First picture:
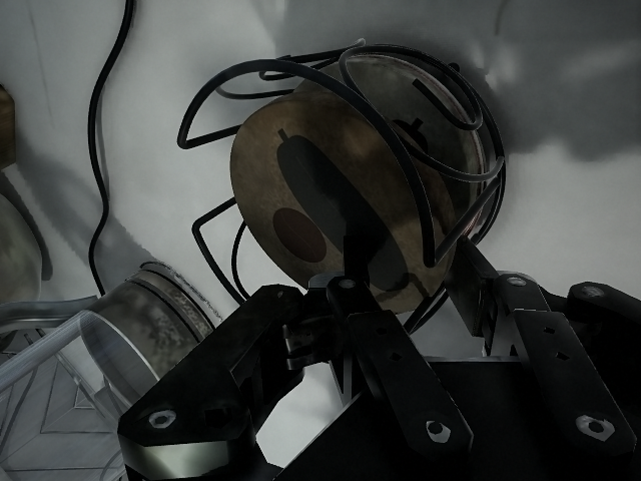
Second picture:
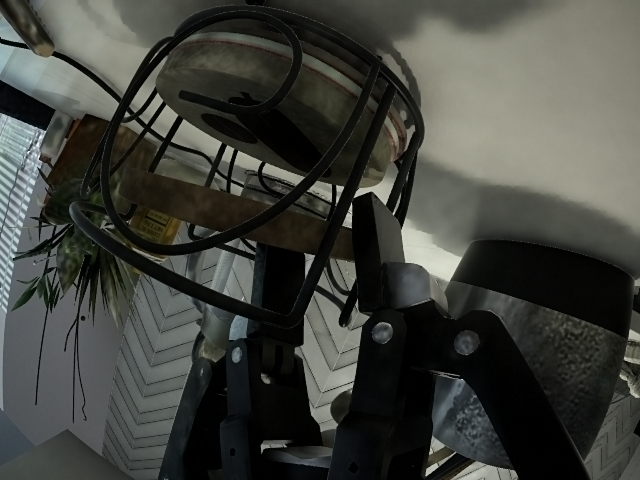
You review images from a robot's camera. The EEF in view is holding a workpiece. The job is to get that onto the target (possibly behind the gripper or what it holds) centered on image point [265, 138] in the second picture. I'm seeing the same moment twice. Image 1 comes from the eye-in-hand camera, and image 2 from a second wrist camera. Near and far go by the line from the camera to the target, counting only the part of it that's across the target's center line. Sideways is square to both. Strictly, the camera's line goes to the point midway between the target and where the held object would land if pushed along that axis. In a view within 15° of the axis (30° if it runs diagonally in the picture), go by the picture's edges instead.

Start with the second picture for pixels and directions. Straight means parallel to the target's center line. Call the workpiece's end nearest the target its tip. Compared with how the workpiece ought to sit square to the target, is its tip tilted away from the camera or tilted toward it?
Toward it
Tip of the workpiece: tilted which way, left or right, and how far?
7° to the left
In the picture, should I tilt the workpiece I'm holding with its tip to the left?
No
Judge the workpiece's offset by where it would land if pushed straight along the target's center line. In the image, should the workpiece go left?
Yes
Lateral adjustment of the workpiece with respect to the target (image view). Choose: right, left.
Left
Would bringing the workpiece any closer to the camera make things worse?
Yes
